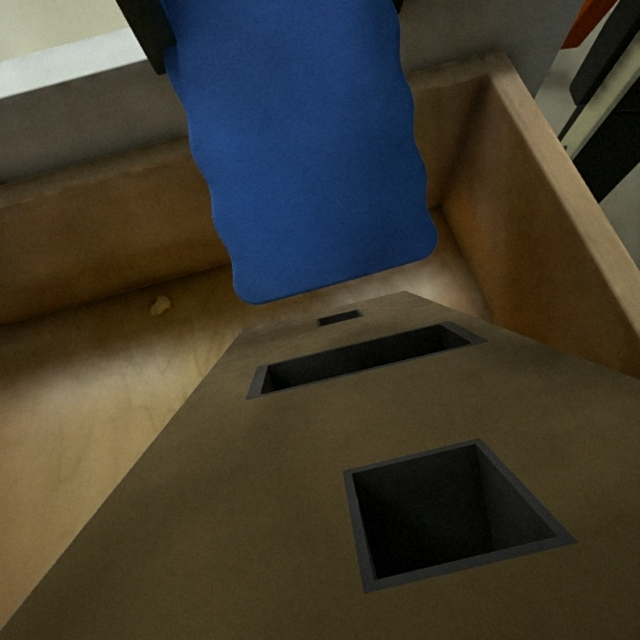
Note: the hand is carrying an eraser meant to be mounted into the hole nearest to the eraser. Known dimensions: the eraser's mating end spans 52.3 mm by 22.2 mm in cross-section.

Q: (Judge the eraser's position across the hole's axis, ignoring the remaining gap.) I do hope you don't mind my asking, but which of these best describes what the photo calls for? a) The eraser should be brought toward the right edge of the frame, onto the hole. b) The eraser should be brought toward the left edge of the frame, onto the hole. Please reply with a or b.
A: a

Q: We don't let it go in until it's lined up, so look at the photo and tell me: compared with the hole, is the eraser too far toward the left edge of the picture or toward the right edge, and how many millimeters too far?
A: Toward the left edge, 1.5 mm

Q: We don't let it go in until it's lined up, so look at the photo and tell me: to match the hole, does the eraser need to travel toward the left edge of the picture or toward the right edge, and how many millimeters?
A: Toward the right edge, 1.5 mm

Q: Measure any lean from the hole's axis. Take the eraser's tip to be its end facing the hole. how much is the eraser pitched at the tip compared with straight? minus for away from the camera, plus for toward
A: -3°
